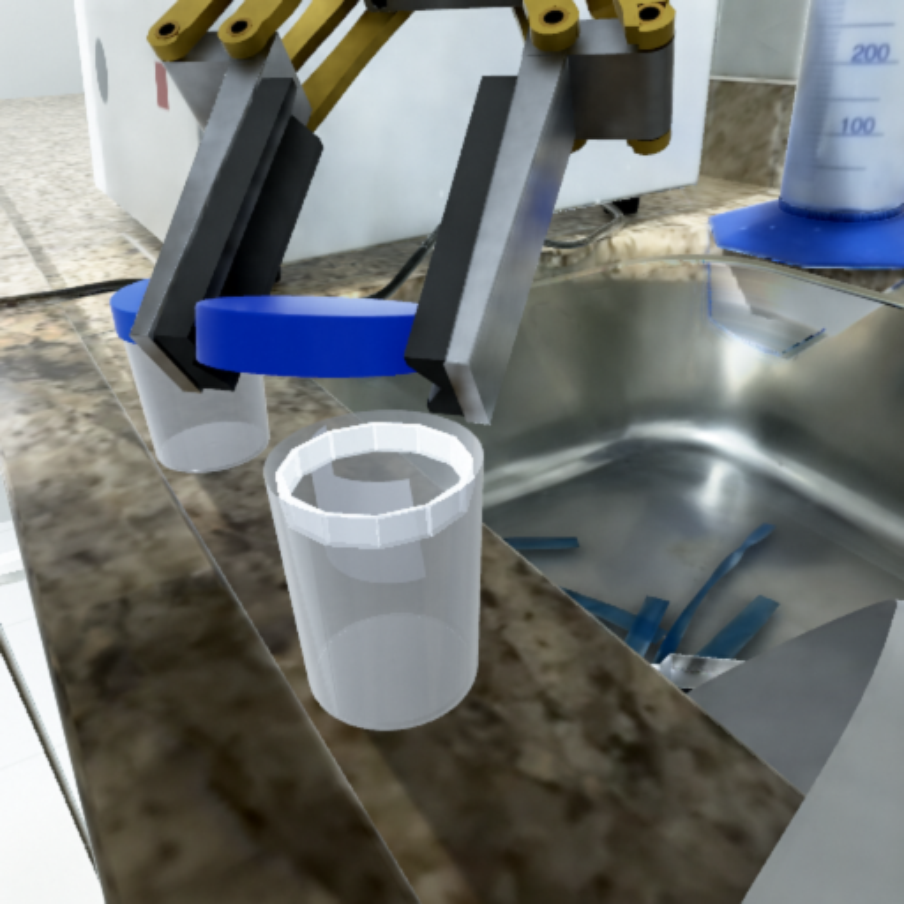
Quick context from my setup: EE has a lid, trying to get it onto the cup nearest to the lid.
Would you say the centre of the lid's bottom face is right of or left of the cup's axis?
left
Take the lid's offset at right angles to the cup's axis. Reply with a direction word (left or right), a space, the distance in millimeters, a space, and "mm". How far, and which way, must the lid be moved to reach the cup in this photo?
right 8.4 mm
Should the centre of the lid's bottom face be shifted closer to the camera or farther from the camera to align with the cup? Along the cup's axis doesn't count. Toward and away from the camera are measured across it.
closer
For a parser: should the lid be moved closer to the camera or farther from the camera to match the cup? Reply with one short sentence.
It should be moved closer to the camera.
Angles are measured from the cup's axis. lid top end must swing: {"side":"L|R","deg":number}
{"side":"L","deg":6.5}
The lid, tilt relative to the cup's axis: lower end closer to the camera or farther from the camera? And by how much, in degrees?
13.6° closer
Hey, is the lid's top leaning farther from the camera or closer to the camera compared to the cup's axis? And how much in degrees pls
13.6° farther
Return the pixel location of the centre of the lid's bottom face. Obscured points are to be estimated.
[320, 358]
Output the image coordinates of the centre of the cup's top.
[375, 465]
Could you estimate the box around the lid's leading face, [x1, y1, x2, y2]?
[197, 343, 437, 377]
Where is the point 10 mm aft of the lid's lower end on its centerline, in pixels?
[320, 306]
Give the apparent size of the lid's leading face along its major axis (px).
241
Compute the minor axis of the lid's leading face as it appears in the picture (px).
34
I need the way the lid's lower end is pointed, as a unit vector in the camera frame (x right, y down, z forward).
[-0.04, 0.97, 0.24]
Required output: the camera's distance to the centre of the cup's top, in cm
16.8 cm
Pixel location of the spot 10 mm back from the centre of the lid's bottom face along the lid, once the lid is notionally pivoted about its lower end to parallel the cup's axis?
[314, 308]
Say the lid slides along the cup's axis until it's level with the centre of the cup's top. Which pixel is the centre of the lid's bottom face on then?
[332, 458]
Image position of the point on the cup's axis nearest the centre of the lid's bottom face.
[365, 364]
